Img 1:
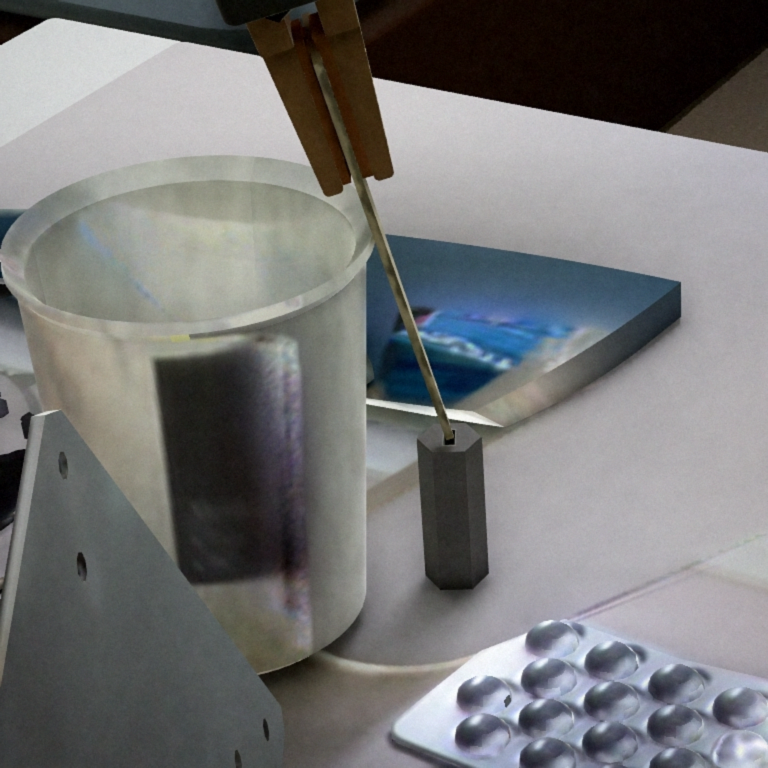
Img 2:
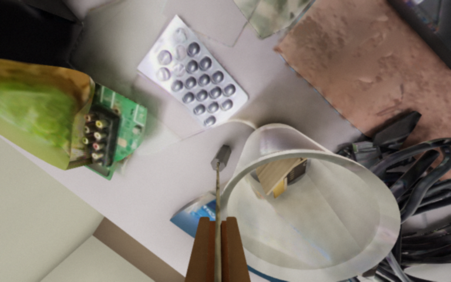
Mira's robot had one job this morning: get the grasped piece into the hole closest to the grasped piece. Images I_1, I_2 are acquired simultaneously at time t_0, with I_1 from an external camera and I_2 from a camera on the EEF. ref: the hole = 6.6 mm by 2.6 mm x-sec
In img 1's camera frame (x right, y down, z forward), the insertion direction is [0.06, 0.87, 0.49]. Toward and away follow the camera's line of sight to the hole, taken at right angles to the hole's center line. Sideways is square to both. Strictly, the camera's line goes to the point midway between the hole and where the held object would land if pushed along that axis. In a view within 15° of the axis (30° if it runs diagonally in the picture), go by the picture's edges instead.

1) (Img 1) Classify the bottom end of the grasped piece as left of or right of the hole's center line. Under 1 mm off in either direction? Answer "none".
none

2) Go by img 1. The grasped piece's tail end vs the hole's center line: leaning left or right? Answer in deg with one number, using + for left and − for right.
13

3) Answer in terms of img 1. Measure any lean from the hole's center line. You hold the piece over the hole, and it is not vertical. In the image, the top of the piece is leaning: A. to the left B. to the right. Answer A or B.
A

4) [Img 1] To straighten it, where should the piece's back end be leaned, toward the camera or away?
It should be leaned away from the camera.

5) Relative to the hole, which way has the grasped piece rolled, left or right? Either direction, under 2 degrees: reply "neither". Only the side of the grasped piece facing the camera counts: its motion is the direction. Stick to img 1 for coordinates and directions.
right

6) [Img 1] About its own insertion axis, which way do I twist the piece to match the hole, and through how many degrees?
Clockwise, through 9 degrees.

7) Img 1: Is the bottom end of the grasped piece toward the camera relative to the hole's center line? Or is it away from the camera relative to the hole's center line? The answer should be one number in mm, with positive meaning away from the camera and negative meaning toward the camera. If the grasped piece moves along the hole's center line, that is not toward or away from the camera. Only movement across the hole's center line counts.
-3.0
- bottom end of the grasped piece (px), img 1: (449, 437)
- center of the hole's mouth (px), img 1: (449, 437)
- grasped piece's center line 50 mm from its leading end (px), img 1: (389, 264)
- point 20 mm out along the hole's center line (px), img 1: (444, 362)
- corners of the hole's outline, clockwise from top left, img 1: (443, 430), (455, 430), (454, 444), (443, 445)
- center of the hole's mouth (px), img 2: (218, 165)
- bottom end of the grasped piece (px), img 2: (217, 163)
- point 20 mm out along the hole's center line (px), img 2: (212, 176)
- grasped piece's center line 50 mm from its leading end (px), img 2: (217, 195)
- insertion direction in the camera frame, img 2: [0.19, -0.32, 0.93]
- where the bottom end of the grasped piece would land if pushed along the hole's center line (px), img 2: (218, 162)
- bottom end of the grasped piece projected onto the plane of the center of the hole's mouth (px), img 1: (450, 444)

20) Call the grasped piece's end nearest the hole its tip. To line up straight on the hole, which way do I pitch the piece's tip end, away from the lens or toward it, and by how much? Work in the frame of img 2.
Toward the lens, 10°

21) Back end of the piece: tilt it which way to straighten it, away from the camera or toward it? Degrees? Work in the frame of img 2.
Away from the camera, 10°
